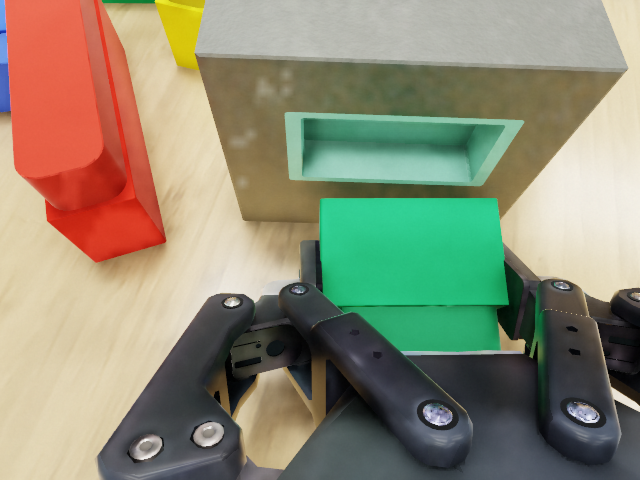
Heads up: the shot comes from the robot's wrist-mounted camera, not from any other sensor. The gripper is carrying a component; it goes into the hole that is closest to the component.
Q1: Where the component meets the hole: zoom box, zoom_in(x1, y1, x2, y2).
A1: zoom_in(220, 30, 580, 390)
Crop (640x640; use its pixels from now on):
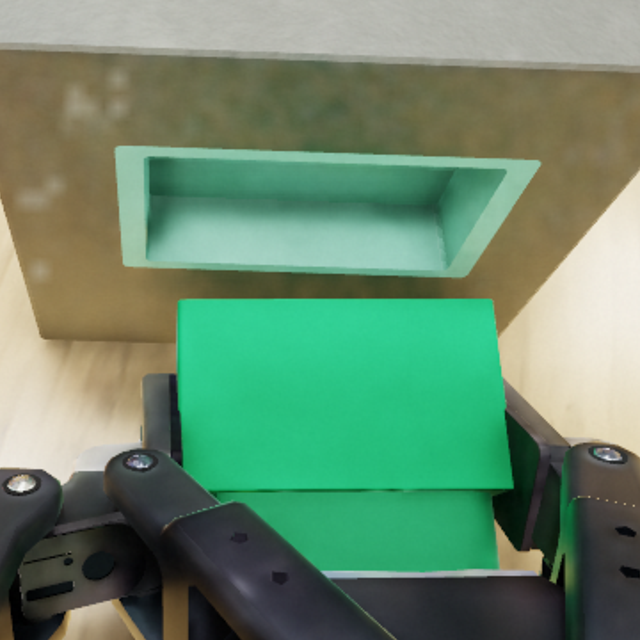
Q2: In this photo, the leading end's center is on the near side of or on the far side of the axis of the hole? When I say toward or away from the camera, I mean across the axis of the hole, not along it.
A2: far side
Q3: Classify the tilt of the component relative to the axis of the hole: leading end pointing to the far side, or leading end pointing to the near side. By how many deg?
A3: near side, 10°
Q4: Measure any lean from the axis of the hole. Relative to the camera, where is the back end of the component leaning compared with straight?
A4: Away from the camera
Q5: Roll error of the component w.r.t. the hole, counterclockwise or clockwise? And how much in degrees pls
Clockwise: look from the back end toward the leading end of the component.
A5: counterclockwise, 1°
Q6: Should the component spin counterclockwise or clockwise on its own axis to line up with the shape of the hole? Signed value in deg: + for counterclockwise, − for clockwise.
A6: -1
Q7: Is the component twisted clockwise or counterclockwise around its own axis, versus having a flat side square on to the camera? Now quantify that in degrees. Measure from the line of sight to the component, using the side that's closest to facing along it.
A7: clockwise, 12°
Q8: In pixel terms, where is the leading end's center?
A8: (321, 325)
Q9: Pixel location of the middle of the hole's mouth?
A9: (310, 219)
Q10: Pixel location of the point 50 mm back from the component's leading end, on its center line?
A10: (335, 560)
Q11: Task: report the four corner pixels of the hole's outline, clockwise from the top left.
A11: (143, 156), (509, 169), (446, 270), (145, 260)
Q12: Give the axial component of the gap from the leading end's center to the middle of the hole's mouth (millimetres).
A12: 9.1 mm
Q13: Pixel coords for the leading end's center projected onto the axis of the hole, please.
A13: (312, 258)
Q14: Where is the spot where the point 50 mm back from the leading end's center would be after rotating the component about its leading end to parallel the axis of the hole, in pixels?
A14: (336, 554)
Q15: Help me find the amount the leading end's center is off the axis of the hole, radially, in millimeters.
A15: 26.0 mm
